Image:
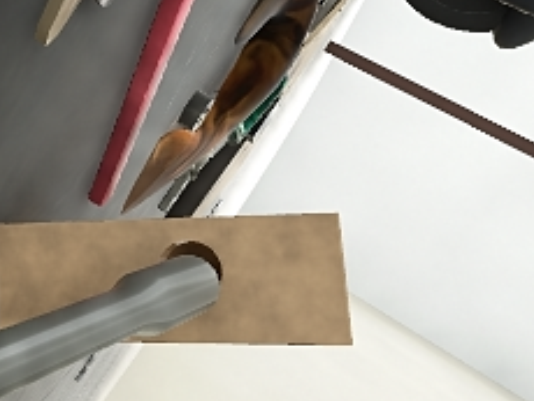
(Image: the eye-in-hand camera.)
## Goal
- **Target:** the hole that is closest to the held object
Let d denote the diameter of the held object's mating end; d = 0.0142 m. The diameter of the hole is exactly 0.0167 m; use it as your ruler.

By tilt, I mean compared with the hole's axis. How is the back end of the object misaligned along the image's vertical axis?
Tilted down

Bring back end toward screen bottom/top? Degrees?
Toward screen top, 7°

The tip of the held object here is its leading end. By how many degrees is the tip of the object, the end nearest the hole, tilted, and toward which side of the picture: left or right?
20° to the right

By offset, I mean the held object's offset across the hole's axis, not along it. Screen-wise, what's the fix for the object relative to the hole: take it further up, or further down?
Take it further up on the screen.
